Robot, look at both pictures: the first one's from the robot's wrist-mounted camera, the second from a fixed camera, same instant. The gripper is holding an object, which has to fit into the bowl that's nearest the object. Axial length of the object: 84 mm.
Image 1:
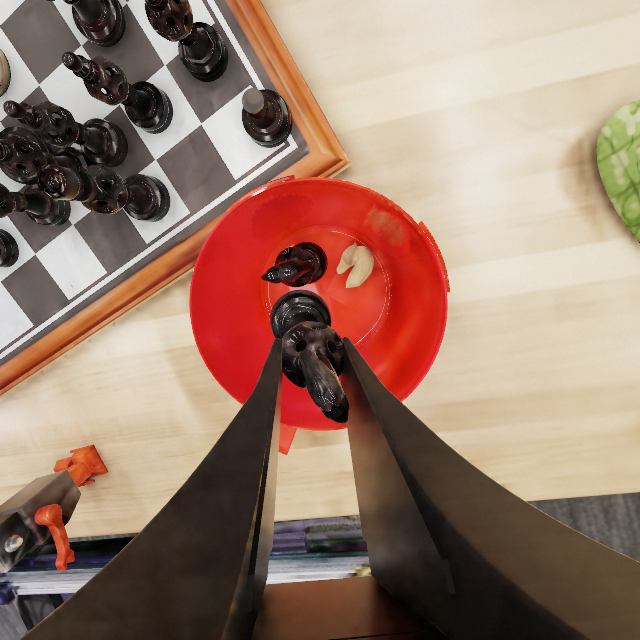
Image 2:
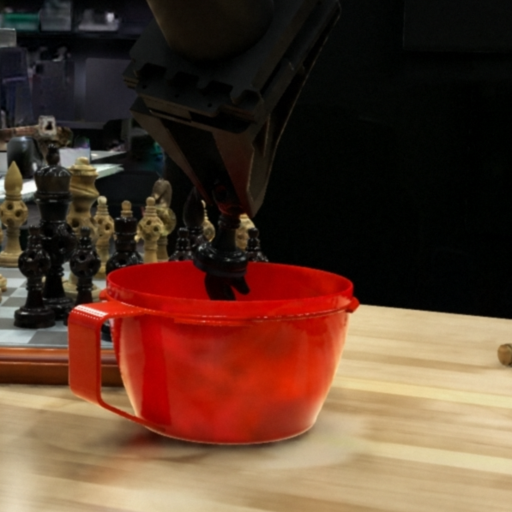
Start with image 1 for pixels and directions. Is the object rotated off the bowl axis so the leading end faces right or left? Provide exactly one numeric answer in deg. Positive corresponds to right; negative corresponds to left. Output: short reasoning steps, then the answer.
Leading end at [300, 319]
50 mm back along its center line: [312, 358]
If it were straight, that would be at [280, 349]
The difference has a component of 31.0 px right
At about 2.64 px/mm, that's 31.0 / 2.64 = 11.7 mm
Its rear end leans asin(11.7 / 50) = 14° that way, so its leading end points left
Final answer: -14
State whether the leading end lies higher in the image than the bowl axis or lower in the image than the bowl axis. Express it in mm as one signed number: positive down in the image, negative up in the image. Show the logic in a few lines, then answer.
Leading end at [300, 319], bowl at [314, 314]
Gap along the axis ≈ 6.2 mm
Pushed straight in, it lands at [302, 316]
Its miss has a component of 1.9 px down in the image
Scale that way ≈ 1.84 px/mm
Offset = 1.9 / 1.84 = 1.0 mm
Final answer: 1.0
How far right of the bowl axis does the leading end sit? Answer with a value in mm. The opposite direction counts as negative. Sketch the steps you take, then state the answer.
Leading end at [300, 319], bowl at [314, 314]
Gap along the axis ≈ 6.2 mm
Pushed straight in, it lands at [302, 316]
Its miss has a component of 12.0 px left
Scale that way ≈ 1.87 px/mm
Offset = 12.0 / 1.87 = 6.4 mm
Final answer: -6.4
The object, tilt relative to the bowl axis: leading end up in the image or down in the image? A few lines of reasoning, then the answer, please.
Leading end at [300, 319]
50 mm back along its center line: [312, 358]
If it were straight, that would be at [280, 349]
The difference has a component of 9.4 px down in the image
At about 2.53 px/mm, that's 9.4 / 2.53 = 3.7 mm
Its rear end leans asin(3.7 / 50) = 4° that way, so its leading end points up in the image
Final answer: Up
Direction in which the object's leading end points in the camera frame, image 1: [-0.15, -0.30, 0.94]
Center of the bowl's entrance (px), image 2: [230, 279]
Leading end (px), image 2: [219, 267]
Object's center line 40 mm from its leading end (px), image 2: [233, 200]
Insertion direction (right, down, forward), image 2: [-0.03, 0.99, 0.16]
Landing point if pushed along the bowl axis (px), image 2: [219, 278]
